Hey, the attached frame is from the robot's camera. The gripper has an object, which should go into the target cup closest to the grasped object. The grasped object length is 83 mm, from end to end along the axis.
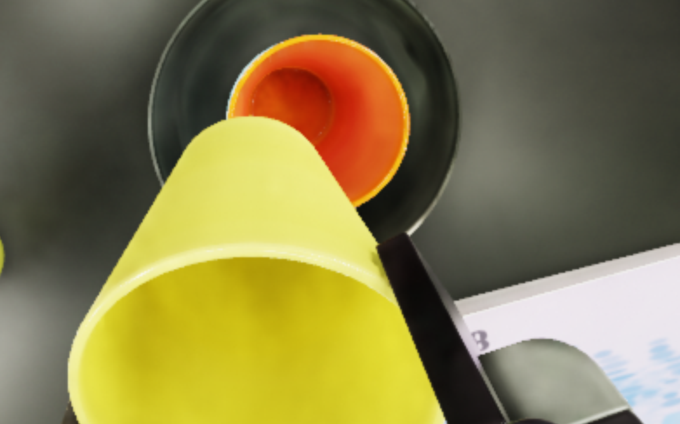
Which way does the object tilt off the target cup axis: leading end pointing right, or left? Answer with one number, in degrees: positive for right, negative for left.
2
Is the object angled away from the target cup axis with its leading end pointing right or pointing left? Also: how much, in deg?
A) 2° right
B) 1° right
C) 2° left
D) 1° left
A
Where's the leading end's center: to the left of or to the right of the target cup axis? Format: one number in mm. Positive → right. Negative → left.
-30.5
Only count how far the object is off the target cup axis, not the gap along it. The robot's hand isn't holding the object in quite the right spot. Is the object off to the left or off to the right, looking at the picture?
It's off to the left.
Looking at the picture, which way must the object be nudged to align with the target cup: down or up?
Up
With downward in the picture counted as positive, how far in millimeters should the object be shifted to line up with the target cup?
-17.9 mm
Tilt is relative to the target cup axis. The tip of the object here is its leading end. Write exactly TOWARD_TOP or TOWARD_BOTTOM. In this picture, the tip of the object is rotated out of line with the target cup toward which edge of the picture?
TOWARD_TOP
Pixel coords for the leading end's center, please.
[250, 180]
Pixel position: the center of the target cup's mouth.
[318, 126]
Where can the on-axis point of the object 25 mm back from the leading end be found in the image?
[250, 222]
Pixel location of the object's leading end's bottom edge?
[249, 240]
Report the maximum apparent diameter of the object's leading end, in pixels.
145 px
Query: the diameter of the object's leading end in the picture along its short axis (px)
125 px
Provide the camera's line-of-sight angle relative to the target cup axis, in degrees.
14°
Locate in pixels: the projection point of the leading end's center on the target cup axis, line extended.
[331, 133]
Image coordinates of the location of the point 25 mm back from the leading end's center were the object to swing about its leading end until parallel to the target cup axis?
[254, 199]
